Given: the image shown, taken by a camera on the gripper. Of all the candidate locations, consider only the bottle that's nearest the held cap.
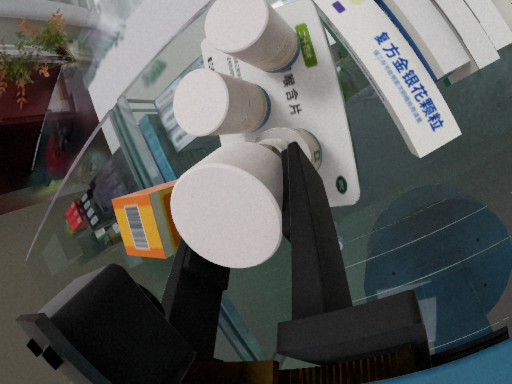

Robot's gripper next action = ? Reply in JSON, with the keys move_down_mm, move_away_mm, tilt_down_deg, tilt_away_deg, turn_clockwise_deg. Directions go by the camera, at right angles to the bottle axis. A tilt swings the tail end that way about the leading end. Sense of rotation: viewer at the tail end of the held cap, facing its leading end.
{"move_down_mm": -6.7, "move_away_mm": 3.5, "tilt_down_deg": -14, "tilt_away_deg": 3, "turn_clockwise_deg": 0}
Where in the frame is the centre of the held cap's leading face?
[246, 189]
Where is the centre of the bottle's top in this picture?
[264, 165]
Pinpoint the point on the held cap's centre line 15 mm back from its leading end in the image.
[233, 206]
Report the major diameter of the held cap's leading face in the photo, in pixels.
98 px
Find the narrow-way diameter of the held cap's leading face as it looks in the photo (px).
84 px
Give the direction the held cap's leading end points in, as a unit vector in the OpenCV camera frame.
[0.27, -0.42, 0.87]
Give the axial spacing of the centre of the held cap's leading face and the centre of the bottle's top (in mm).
34 mm
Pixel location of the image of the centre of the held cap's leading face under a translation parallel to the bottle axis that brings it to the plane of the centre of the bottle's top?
[274, 175]
